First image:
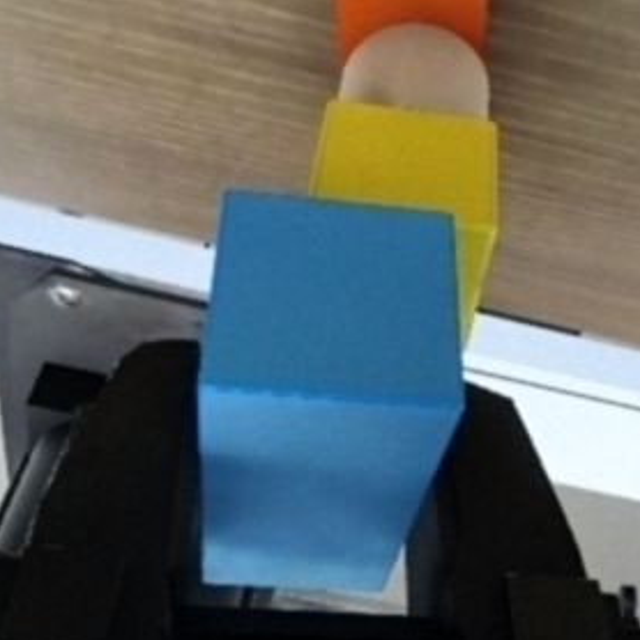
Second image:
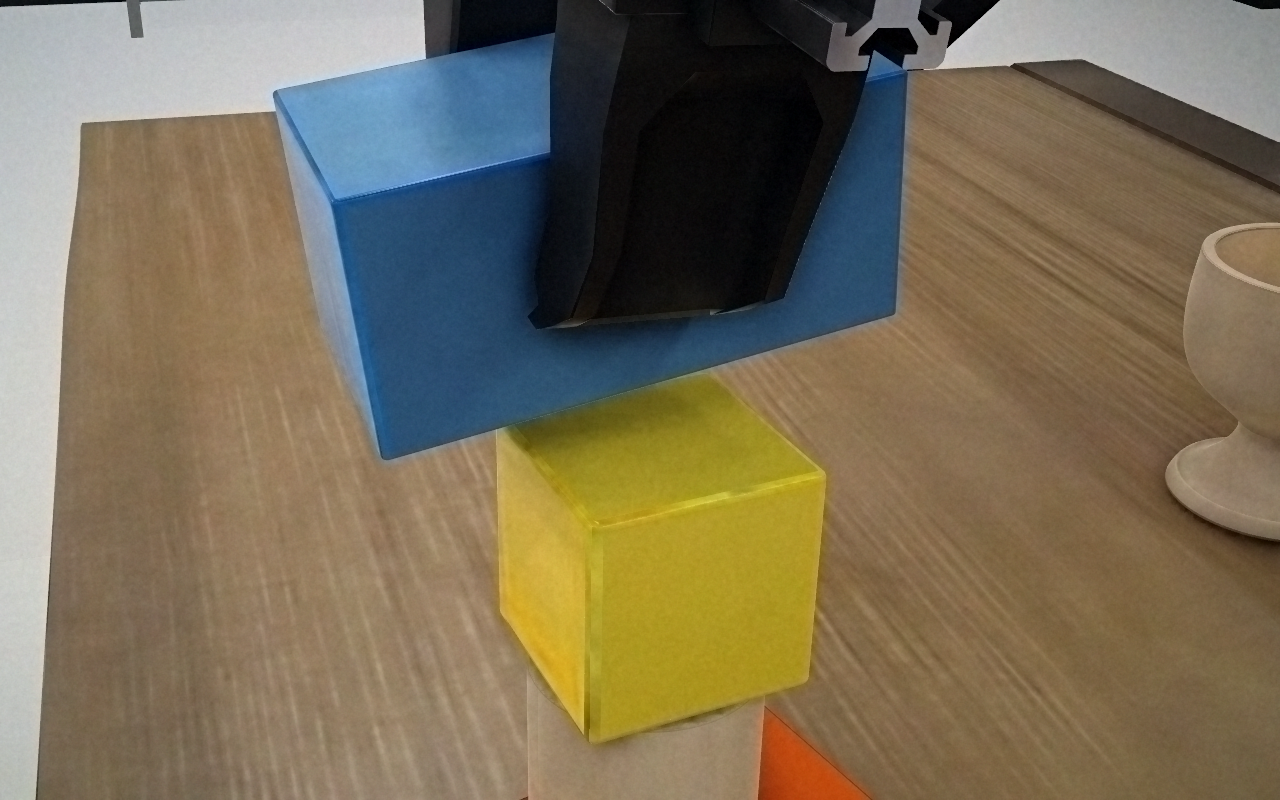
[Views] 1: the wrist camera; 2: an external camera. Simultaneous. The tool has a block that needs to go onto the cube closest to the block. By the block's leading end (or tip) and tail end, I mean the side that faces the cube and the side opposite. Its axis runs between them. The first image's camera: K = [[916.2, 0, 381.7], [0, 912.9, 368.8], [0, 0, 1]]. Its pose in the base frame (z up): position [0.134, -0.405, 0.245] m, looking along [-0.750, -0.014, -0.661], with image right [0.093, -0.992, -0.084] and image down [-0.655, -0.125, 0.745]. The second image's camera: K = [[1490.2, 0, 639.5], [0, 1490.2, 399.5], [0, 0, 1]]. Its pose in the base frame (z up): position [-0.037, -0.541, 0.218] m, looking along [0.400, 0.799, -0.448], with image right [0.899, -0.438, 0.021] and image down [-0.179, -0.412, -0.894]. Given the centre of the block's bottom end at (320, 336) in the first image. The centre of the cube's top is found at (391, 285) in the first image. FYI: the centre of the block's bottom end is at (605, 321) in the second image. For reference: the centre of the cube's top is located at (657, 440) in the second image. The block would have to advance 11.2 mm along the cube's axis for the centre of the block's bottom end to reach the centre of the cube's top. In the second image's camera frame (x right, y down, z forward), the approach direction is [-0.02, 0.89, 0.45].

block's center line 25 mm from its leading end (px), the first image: (313, 481)
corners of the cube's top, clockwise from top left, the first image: (303, 200), (499, 226), (467, 358), (298, 336)
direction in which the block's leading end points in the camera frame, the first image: [0.00, -0.84, 0.55]
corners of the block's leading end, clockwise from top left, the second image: (320, 325), (781, 208), (900, 317), (382, 463)
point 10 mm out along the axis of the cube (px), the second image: (659, 361)
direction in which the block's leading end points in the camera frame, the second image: [0.06, 0.82, 0.57]
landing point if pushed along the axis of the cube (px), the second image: (604, 407)
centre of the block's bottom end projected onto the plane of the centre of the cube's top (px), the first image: (328, 286)

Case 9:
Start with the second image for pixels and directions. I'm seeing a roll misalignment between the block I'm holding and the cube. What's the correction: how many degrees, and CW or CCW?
4° CCW

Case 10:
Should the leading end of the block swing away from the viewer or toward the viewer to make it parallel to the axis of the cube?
toward

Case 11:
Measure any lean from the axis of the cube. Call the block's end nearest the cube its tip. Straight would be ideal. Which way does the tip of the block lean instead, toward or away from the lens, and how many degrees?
Away from the lens, 8°

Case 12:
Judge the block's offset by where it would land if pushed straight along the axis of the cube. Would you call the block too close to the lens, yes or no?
No

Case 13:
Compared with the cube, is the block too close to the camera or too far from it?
Too far

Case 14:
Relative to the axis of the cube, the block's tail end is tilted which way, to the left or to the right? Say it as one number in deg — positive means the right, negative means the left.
-5

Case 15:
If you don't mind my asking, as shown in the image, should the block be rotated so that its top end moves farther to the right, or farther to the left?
Its top end should move 5° farther to the right.

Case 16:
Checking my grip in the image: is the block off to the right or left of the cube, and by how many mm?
Left, 6 mm

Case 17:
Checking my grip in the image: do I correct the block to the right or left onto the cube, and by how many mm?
Right, 6 mm

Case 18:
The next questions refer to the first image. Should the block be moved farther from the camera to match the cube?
No

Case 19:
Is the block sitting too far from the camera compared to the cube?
Yes
